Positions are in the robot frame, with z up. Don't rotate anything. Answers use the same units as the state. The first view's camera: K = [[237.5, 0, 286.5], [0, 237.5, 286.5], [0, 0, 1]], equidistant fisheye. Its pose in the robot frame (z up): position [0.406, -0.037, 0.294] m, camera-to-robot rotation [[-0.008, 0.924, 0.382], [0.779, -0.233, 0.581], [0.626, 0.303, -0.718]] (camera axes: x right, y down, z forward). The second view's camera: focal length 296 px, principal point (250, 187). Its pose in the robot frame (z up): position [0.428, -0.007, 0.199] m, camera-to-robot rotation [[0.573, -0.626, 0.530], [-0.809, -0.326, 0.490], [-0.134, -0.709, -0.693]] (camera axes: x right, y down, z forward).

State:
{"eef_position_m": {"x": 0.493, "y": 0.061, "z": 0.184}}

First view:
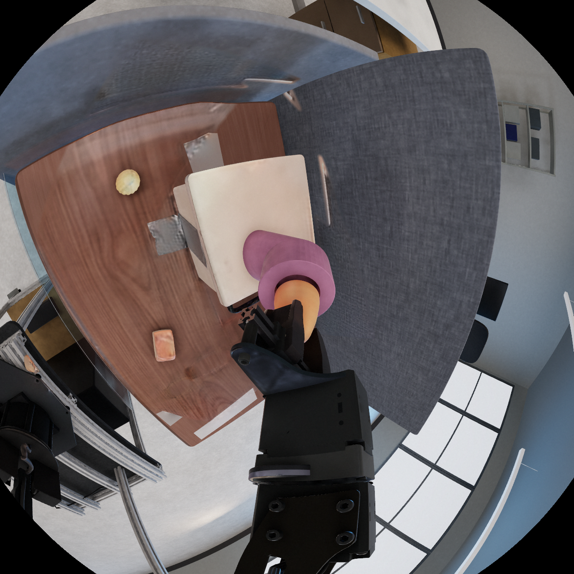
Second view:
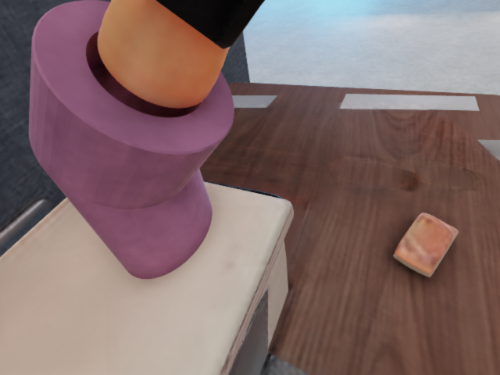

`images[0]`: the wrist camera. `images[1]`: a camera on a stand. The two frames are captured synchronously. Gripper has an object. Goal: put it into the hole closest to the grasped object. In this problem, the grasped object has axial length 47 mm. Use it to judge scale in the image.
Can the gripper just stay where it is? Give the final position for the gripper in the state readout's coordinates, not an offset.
{"x": 0.493, "y": 0.061, "z": 0.184}
